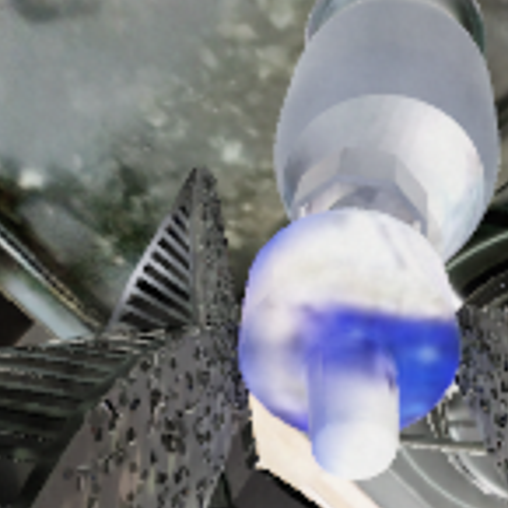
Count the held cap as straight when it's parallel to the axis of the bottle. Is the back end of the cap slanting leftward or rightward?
It slants rightward.
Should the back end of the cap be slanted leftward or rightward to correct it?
It should be slanted leftward.
